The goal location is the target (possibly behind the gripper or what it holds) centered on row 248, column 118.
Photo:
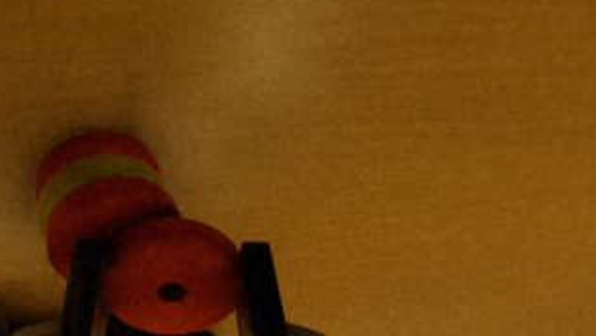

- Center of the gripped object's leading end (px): (172, 267)
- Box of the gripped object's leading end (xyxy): [102, 214, 241, 311]
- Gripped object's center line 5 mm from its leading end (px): (172, 280)
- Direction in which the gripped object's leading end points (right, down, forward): [0.00, -0.69, 0.72]
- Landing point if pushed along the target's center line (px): (165, 247)
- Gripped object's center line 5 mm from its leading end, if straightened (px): (176, 281)
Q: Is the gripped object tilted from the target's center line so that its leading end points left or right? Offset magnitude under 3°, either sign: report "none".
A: Right
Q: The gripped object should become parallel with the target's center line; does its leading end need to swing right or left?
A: Left
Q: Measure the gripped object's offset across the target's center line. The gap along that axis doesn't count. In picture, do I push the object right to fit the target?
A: No
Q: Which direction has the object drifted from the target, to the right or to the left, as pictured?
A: It has drifted to the right.
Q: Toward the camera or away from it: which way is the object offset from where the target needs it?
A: Away
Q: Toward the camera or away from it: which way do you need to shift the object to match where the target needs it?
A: Toward
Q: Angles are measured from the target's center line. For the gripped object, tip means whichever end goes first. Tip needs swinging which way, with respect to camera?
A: Toward the camera.
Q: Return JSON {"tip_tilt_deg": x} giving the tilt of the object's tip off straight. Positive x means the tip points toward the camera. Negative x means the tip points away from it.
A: {"tip_tilt_deg": -8}
